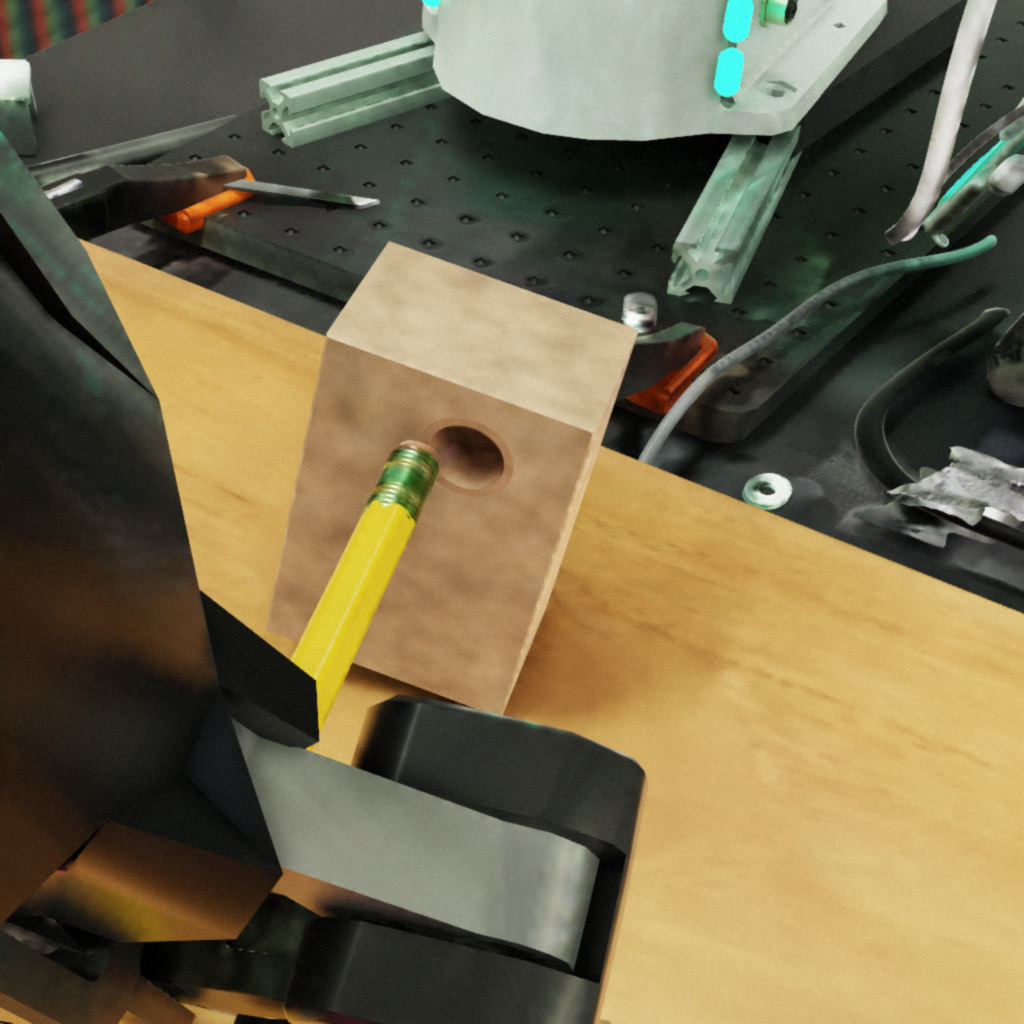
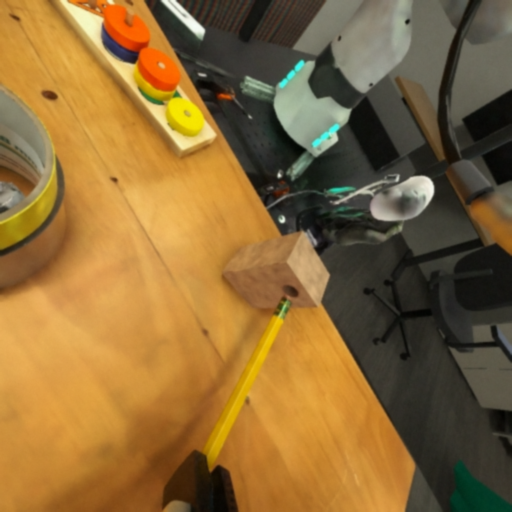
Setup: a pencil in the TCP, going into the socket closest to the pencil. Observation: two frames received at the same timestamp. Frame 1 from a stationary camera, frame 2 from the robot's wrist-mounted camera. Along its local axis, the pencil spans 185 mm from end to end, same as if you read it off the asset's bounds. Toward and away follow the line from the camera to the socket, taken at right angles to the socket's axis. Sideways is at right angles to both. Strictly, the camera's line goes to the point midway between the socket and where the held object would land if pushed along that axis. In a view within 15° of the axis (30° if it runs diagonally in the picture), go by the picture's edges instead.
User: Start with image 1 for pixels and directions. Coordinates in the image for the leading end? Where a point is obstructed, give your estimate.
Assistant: (421, 450)
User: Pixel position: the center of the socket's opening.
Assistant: (466, 457)
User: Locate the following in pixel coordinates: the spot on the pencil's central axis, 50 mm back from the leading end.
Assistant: (324, 654)
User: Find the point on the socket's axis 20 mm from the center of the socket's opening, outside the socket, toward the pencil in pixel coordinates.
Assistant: (432, 523)
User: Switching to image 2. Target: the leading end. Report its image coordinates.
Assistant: (288, 296)
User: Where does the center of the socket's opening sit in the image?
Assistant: (290, 291)
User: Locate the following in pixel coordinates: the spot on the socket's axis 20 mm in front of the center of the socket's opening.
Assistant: (280, 312)
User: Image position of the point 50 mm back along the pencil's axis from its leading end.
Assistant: (255, 361)
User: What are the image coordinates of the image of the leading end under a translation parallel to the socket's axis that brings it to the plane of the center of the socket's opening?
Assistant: (293, 285)
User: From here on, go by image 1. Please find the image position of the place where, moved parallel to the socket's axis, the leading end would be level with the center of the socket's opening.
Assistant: (440, 415)
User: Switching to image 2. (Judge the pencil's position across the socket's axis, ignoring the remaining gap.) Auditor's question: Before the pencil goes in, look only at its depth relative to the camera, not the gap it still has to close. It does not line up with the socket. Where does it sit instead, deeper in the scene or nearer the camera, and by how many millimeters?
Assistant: Nearer the camera, 9 mm
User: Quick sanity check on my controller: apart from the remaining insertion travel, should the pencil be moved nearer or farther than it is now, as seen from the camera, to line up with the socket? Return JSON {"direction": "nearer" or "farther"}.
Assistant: {"direction": "farther"}
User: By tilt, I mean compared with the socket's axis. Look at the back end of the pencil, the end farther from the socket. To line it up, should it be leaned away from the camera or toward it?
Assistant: Toward it
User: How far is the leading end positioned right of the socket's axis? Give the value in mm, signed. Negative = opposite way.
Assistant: 0
